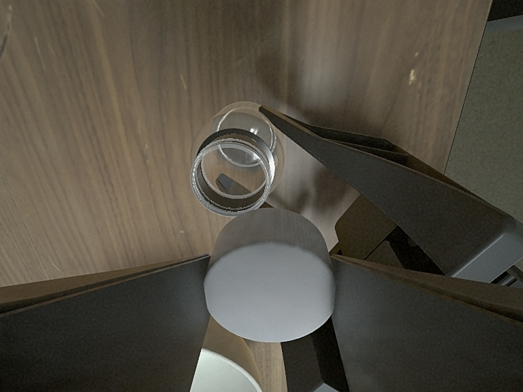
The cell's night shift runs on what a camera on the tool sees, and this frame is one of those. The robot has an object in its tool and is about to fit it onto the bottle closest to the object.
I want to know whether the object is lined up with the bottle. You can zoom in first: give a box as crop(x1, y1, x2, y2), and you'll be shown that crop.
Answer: crop(130, 80, 440, 390)
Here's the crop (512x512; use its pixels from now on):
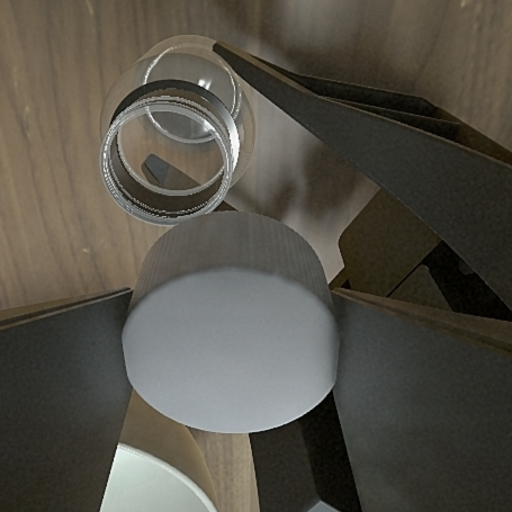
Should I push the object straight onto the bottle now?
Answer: No. Move the object 19.0 mm left and 11.7 mm to the near side. Then guide it straight on.
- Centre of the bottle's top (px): (165, 169)
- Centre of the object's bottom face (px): (235, 293)
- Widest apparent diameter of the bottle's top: 136 px
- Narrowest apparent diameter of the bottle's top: 123 px
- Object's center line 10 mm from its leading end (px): (235, 328)
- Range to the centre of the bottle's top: 11.3 cm
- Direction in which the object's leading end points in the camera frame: [0.03, -0.44, 0.90]
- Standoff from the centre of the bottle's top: 29.1 mm
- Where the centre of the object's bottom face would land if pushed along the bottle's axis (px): (234, 221)
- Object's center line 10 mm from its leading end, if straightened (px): (235, 328)
